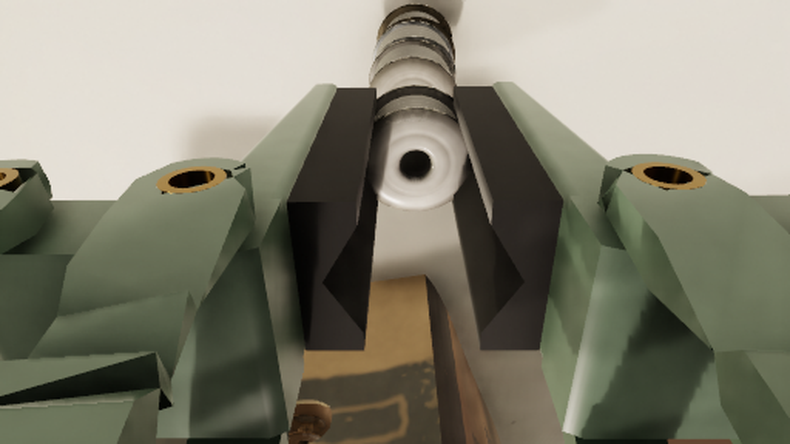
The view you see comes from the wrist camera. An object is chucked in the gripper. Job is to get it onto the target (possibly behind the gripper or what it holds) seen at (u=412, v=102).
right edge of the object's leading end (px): (469, 132)
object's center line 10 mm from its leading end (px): (415, 160)
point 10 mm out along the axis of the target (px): (413, 124)
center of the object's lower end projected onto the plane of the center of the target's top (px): (412, 86)
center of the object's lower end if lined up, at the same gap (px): (414, 152)
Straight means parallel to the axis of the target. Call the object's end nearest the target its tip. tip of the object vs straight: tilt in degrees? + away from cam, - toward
+4°
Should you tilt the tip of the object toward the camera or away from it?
toward
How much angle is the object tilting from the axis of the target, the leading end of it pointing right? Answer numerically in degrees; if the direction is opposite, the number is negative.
0
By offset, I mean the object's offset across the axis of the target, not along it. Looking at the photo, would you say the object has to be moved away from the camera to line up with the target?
Yes
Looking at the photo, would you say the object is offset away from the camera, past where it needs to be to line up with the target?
No
